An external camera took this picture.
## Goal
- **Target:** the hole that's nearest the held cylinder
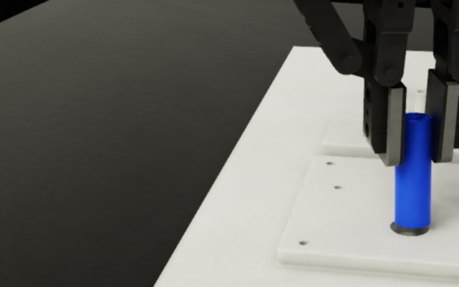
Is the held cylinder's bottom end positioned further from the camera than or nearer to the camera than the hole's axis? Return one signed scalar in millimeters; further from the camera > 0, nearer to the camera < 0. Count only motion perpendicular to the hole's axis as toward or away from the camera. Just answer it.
+1
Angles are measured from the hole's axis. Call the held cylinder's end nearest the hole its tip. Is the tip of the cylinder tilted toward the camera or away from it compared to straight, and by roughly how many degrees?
Toward the camera, 7°
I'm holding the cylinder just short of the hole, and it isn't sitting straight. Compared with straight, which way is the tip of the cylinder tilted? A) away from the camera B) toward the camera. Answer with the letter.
B
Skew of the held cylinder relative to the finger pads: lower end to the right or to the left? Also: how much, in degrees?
0°
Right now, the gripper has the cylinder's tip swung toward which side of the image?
Right
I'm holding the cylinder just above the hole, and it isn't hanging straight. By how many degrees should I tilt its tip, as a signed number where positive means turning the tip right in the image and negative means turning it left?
-2°
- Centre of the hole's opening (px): (409, 227)
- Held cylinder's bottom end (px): (412, 222)
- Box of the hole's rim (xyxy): [390, 218, 429, 235]
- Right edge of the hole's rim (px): (429, 228)
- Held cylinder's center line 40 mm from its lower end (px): (413, 136)
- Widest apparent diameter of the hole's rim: 39 px
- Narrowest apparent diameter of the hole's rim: 17 px
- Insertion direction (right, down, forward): [0.03, 0.93, 0.37]
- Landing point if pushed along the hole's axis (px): (412, 225)
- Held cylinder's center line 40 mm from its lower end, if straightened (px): (416, 140)
